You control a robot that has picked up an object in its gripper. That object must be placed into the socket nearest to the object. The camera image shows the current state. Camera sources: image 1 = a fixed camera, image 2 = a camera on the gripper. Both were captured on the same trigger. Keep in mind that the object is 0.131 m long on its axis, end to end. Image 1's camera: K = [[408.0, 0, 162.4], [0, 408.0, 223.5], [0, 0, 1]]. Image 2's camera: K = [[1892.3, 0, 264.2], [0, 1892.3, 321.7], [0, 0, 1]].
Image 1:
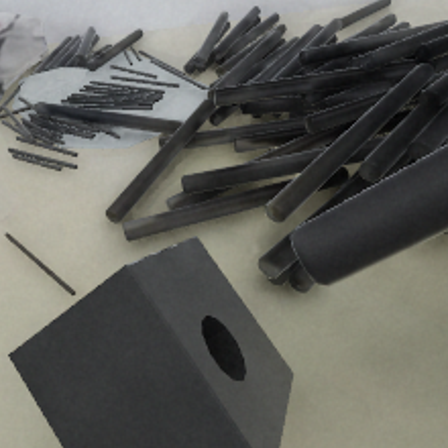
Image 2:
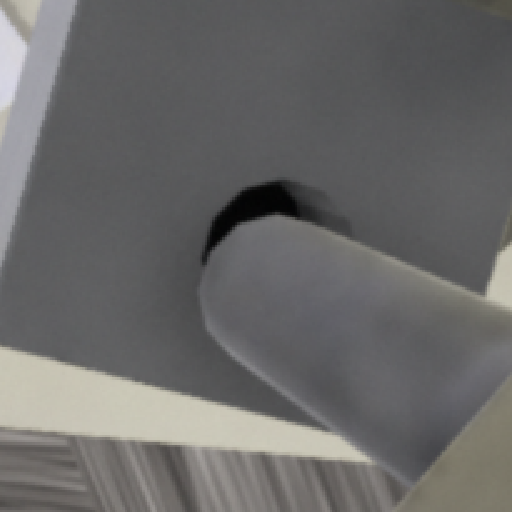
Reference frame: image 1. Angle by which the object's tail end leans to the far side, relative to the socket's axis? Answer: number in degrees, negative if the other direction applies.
0
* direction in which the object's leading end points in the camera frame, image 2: [-0.28, -0.18, 0.94]
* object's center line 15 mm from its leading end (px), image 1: (391, 216)

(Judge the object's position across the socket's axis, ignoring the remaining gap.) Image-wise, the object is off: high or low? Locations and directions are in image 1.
High
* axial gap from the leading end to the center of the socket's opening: 22 mm
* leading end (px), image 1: (303, 261)
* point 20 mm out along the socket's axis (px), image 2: (339, 289)
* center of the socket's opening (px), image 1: (224, 347)

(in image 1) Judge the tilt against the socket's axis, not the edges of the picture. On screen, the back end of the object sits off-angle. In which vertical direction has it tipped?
Down

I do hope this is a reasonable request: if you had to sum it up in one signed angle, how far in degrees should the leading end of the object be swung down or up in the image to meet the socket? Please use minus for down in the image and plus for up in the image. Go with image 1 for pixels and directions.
-5°
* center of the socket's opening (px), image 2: (280, 259)

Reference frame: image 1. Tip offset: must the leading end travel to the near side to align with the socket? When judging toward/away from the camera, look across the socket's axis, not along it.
no

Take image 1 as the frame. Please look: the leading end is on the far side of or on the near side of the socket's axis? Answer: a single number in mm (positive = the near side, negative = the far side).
2
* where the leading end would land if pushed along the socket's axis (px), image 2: (212, 254)
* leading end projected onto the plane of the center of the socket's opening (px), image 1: (204, 323)
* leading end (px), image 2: (267, 287)
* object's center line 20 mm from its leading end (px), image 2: (357, 339)

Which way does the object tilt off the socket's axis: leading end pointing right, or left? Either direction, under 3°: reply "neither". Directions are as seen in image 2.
left

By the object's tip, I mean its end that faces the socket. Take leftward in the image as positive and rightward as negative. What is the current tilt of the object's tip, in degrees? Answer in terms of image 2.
4°

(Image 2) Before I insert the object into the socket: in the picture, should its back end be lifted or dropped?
Lifted

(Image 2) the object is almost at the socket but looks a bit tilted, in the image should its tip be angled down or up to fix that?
its tip should be angled down.
